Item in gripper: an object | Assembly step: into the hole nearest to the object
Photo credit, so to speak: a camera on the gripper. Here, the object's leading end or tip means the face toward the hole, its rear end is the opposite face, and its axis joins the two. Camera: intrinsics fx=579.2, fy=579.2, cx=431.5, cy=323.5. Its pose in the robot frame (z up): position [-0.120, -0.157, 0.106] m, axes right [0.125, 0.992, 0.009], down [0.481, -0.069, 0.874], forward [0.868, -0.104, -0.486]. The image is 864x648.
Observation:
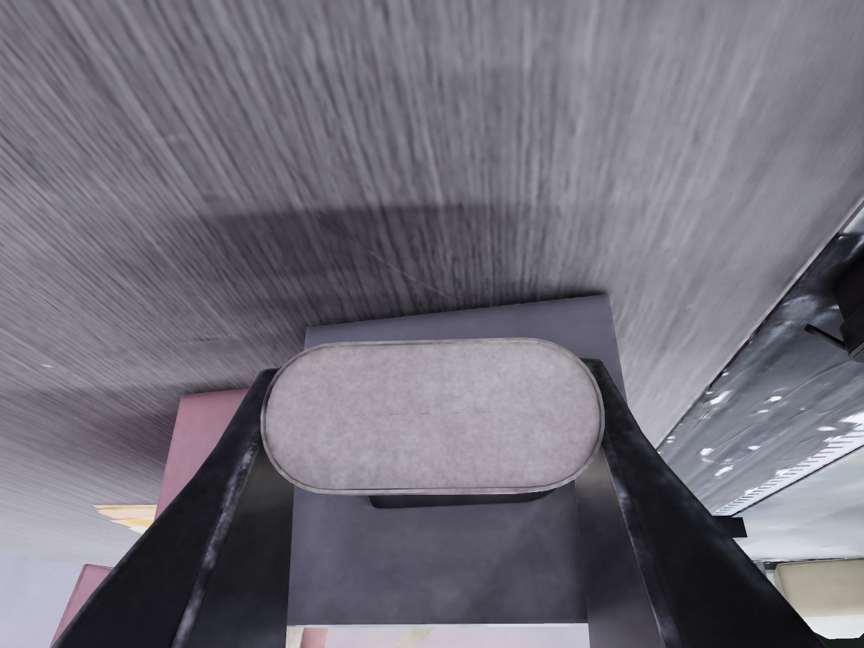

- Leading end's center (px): (438, 434)
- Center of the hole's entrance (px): (452, 450)
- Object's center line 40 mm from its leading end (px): (430, 414)
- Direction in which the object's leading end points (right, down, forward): [0.05, 0.29, 0.96]
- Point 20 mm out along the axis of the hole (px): (439, 430)
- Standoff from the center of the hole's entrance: 24.1 mm
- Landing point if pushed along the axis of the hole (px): (454, 458)
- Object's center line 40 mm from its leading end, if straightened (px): (401, 378)
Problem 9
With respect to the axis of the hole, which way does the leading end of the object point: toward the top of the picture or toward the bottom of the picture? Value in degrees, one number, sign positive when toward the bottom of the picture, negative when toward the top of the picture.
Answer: -12
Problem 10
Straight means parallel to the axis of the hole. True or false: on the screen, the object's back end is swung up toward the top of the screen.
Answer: False
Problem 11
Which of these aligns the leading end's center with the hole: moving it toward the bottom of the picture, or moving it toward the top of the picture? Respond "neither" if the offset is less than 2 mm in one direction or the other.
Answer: Up
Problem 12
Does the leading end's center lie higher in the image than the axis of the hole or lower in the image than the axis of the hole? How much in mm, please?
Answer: Lower, 2.6 mm
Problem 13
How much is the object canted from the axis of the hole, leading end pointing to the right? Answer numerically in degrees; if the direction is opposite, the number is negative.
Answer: -9
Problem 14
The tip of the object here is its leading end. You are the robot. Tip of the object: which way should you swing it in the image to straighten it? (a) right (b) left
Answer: a
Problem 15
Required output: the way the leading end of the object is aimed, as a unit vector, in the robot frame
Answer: [0.97, -0.07, -0.21]
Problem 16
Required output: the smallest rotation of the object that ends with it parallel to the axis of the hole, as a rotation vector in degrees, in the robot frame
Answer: [1, -12, 9]
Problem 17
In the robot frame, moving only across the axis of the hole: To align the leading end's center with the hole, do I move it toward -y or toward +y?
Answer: -y
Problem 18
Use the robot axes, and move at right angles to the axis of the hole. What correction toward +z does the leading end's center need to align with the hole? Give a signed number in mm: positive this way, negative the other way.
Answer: -2.7
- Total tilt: 15°
